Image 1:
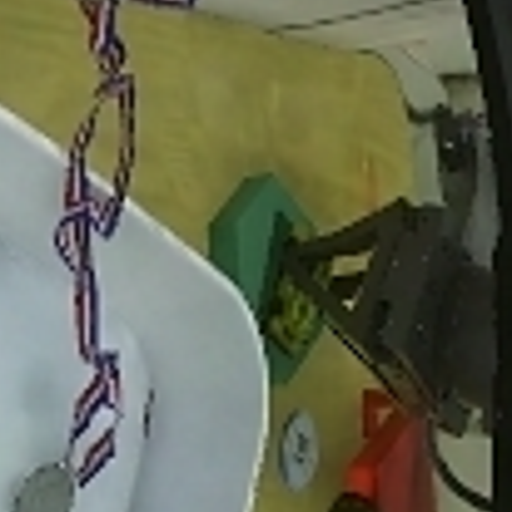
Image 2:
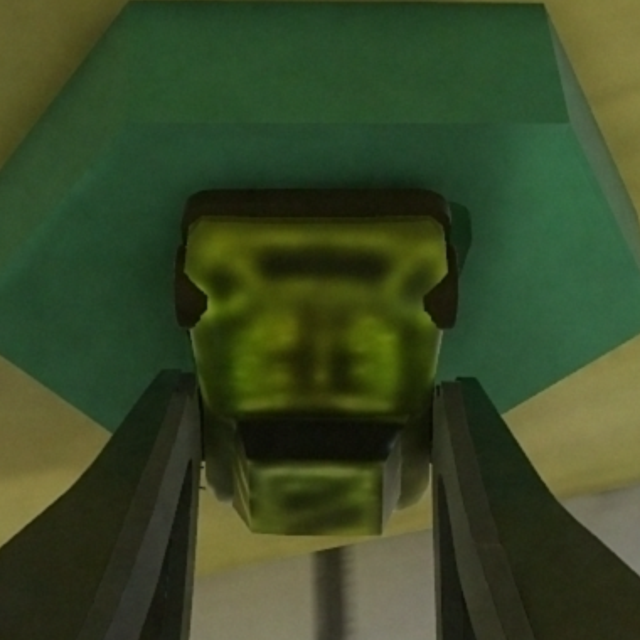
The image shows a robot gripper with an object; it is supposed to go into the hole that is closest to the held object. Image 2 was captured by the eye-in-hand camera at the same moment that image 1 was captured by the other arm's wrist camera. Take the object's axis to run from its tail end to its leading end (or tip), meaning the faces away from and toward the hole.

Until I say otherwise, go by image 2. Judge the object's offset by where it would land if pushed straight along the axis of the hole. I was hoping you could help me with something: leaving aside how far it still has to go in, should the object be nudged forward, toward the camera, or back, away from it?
back

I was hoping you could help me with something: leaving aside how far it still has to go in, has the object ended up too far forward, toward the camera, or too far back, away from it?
forward

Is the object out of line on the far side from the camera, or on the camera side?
On the camera side, 6.3 mm.

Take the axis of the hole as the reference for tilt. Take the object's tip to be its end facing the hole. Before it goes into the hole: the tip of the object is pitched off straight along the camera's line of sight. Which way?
Away from the lens

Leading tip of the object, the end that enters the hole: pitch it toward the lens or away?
Toward the lens

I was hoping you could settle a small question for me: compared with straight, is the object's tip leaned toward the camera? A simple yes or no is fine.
No

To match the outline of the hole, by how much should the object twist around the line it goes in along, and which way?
Clockwise, 6°.

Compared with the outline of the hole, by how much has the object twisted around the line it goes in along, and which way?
Anticlockwise, 6°.

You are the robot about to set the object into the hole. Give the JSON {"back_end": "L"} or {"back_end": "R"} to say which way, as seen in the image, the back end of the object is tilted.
{"back_end": "L"}

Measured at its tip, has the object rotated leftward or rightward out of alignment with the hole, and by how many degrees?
Rightward, 4°

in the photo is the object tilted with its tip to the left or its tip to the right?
right
